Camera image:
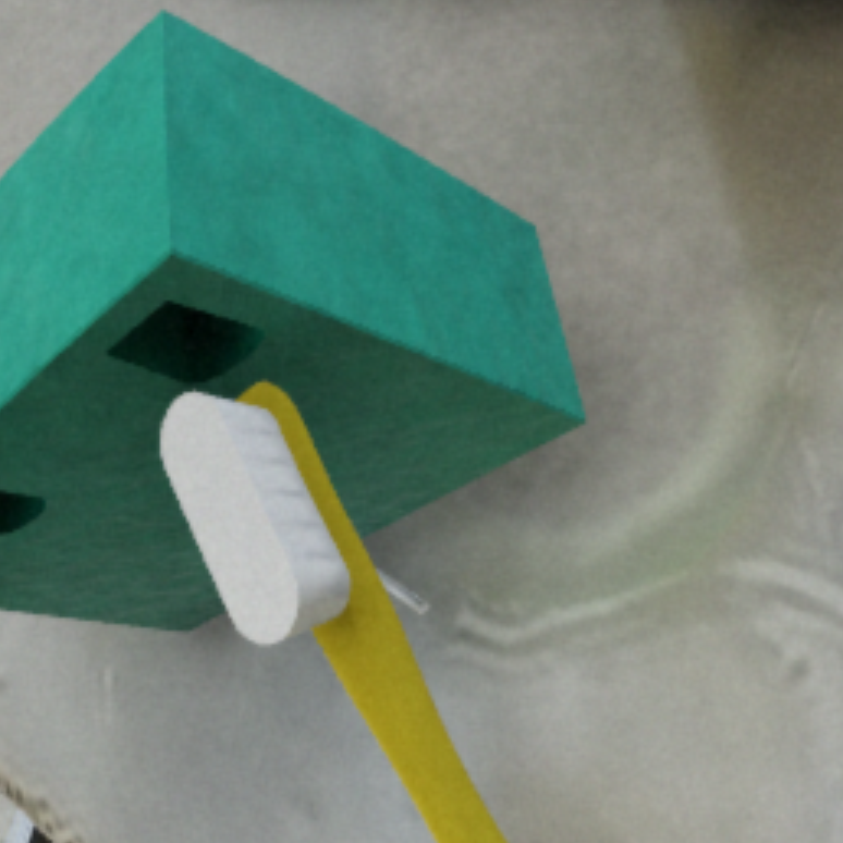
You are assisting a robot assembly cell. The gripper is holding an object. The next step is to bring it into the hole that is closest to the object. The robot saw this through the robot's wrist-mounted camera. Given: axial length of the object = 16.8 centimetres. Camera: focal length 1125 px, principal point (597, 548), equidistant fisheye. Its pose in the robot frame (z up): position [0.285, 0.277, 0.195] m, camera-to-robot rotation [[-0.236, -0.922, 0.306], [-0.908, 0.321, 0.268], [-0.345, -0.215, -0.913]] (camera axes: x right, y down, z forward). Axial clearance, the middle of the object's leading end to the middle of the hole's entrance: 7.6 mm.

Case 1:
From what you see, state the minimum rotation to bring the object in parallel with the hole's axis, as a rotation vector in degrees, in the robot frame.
[0, 11, -12]
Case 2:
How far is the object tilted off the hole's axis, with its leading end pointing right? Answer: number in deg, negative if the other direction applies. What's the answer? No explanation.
-16.3
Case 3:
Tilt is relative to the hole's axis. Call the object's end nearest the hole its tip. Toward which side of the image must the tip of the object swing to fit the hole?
Right
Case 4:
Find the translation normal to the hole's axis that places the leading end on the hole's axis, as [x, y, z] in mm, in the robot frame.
[0.0, 2.4, 1.1]
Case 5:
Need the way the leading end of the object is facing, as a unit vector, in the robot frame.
[0.96, 0.21, 0.19]
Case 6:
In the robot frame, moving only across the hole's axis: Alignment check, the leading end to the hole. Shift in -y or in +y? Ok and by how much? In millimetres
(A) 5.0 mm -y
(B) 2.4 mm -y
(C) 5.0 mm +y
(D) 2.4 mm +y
D
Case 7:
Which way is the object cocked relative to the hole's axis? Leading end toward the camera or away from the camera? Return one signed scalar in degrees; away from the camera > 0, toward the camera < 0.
-2.1
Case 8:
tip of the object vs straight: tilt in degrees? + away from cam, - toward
-2.1°
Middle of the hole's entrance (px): (189, 345)
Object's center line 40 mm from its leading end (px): (366, 711)
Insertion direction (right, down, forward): [-0.24, -0.92, 0.31]
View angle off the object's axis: 64.3°
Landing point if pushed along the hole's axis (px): (210, 341)
